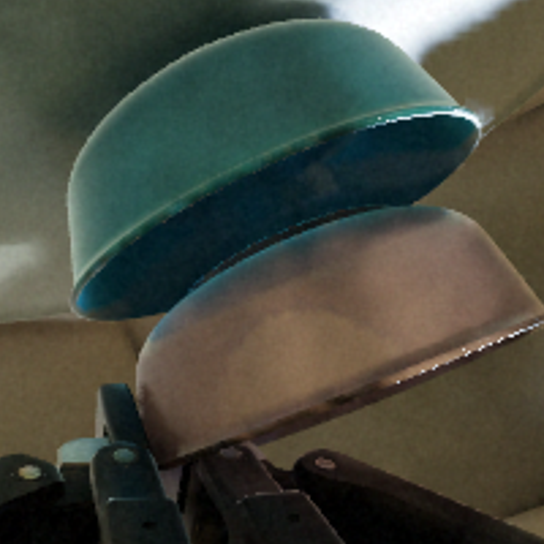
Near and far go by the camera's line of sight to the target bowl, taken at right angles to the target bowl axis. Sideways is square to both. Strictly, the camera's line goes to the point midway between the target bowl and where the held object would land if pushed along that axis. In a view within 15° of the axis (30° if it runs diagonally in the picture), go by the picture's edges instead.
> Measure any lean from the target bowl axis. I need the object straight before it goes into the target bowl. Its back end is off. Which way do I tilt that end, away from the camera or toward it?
Away from the camera.
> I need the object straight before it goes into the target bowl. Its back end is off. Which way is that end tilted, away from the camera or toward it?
Toward the camera.
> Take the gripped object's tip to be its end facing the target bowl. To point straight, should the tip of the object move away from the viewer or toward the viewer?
toward
